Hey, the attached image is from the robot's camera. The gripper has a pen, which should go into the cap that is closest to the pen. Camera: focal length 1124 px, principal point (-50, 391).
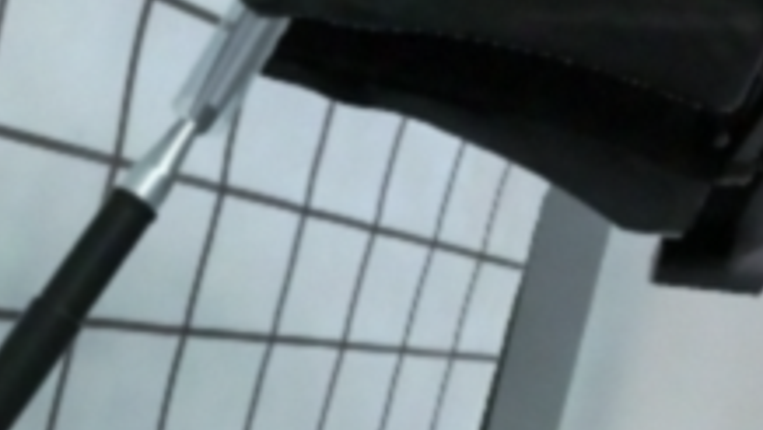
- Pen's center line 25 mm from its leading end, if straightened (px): (115, 251)
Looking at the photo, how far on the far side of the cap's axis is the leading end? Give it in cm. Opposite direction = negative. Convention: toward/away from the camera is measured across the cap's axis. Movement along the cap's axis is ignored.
-0.20
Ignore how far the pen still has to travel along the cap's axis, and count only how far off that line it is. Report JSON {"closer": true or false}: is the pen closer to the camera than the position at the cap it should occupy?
{"closer": true}
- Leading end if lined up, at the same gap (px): (190, 130)
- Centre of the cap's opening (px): (198, 116)
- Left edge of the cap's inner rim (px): (174, 102)
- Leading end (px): (190, 122)
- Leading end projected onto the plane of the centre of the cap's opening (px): (198, 108)
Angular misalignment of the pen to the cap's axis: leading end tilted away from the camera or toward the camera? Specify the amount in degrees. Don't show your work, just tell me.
11 deg toward
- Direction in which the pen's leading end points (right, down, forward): [0.57, -0.82, 0.00]
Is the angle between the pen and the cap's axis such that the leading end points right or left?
Right
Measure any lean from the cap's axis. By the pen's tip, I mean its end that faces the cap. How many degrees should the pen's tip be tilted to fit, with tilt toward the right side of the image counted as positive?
-5°
